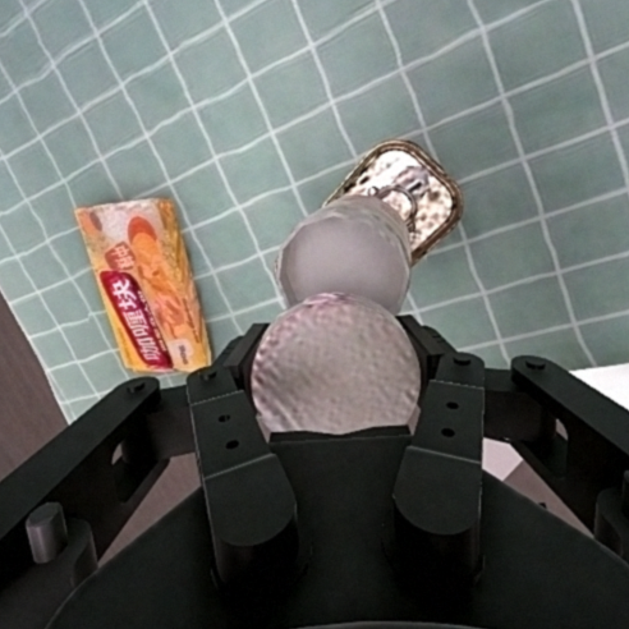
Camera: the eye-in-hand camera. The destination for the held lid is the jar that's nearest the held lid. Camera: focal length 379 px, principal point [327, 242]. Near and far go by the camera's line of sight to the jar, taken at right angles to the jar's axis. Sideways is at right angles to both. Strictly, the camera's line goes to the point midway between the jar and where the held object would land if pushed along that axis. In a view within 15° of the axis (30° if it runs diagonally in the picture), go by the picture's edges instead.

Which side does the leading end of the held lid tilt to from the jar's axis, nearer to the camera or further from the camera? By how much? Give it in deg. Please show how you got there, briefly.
Leading end at [335, 367]
10 mm back along its center line: [336, 383]
If it were straight, that would be at [328, 385]
The difference has a component of 4.8 px nearer to the camera
At about 2.56 px/mm, that's 4.8 / 2.56 = 1.9 mm
Its rear end leans asin(1.9 / 10) = 11° that way, so its leading end points further from the camera
Answer: 11° further
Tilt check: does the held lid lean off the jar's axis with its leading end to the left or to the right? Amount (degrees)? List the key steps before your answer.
Leading end at [335, 367]
10 mm back along its center line: [336, 383]
If it were straight, that would be at [328, 385]
The difference has a component of 6.2 px to the right
At about 3.15 px/mm, that's 6.2 / 3.15 = 2.0 mm
Its rear end leans asin(2.0 / 10) = 12° that way, so its leading end points to the left
Answer: 12° left
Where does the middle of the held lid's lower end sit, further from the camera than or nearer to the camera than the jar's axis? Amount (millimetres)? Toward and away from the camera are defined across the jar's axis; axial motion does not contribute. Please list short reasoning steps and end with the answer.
Leading end at [335, 367], jar at [339, 278]
Gap along the axis ≈ 13.1 mm
Pushed straight on, it lands at [342, 347]
Its miss has a component of 60.2 px further from the camera
Scale that way ≈ 2.39 px/mm
Offset = 60.2 / 2.39 = 25.2 mm
Answer: 25.2 mm further
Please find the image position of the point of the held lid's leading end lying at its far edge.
[307, 433]
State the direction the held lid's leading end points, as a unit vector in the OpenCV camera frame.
[-0.01, -0.18, 0.98]
